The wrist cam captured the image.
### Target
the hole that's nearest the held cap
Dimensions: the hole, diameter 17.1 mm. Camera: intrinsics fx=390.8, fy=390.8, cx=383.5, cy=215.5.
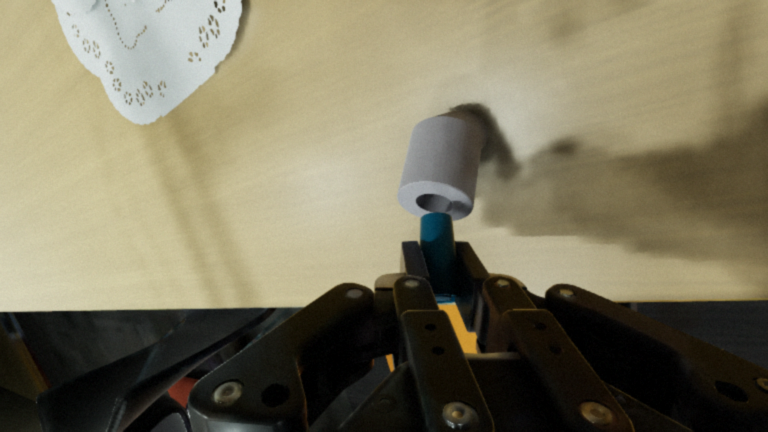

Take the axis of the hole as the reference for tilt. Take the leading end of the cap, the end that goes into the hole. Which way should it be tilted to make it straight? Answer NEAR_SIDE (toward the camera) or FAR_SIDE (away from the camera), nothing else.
FAR_SIDE
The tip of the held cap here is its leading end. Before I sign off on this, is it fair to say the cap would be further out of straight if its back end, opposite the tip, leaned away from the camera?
Yes
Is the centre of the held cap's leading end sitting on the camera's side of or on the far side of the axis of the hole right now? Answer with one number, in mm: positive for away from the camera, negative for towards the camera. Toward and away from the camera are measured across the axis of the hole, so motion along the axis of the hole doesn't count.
-3.9
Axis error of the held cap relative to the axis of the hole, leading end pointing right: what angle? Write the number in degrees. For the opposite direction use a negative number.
-11
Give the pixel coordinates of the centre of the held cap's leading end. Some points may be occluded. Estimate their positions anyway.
(436, 218)
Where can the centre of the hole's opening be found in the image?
(434, 203)
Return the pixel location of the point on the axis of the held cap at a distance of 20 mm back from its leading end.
(437, 262)
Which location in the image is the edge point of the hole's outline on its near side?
(435, 194)
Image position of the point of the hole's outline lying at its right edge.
(453, 206)
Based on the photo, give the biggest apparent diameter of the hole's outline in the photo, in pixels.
38
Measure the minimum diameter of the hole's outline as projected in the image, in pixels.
18
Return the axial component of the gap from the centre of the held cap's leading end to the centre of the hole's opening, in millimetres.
9.2
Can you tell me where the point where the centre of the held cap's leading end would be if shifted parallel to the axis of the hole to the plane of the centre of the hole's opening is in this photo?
(439, 200)
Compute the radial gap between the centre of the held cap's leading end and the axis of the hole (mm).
4.3
